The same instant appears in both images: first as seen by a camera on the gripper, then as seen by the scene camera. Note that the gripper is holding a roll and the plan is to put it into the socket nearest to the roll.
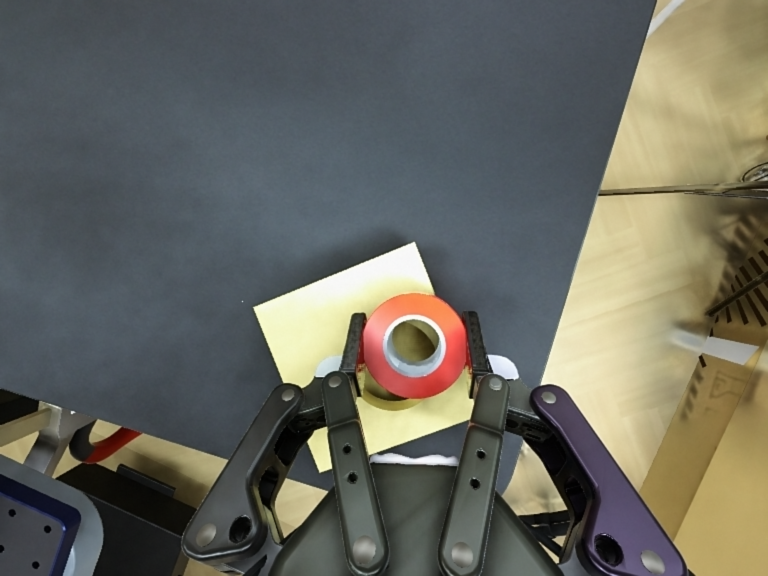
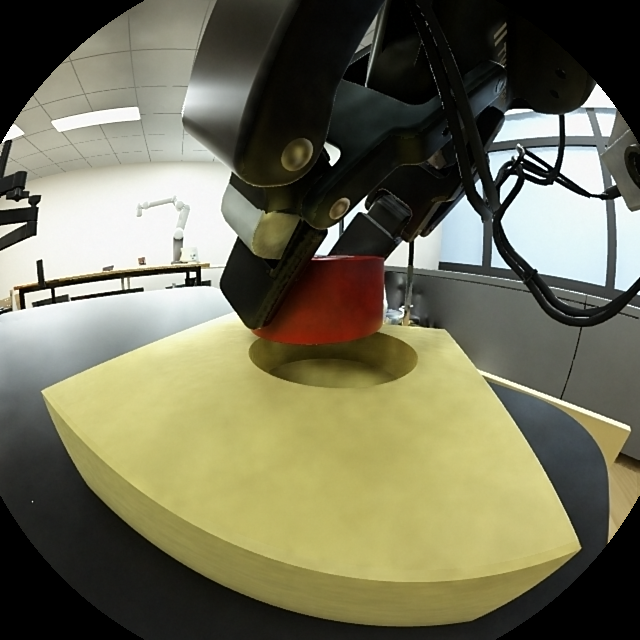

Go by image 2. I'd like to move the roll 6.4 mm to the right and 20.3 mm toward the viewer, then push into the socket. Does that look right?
Not yet. Swing the roll's rear end 3.1° to the right and 2.2° away from the viewer, pivoting on its leading end. Then make that move, and guide it straight in.
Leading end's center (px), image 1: (415, 337)
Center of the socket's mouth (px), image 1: (392, 365)
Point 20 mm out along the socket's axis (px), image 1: (390, 376)
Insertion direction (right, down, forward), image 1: [0.07, -0.04, 1.00]
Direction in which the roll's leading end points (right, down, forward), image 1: [0.13, -0.01, 0.99]
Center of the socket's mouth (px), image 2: (333, 347)
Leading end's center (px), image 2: (316, 320)
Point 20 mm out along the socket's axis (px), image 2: (336, 283)
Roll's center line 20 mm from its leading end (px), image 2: (314, 269)
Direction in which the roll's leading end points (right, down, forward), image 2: [0.03, 0.96, 0.27]
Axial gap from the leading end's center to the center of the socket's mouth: 3.4 mm
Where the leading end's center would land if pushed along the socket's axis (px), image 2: (315, 329)
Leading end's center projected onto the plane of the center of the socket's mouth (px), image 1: (415, 336)

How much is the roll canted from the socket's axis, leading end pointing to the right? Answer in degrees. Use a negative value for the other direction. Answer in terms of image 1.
+3.6
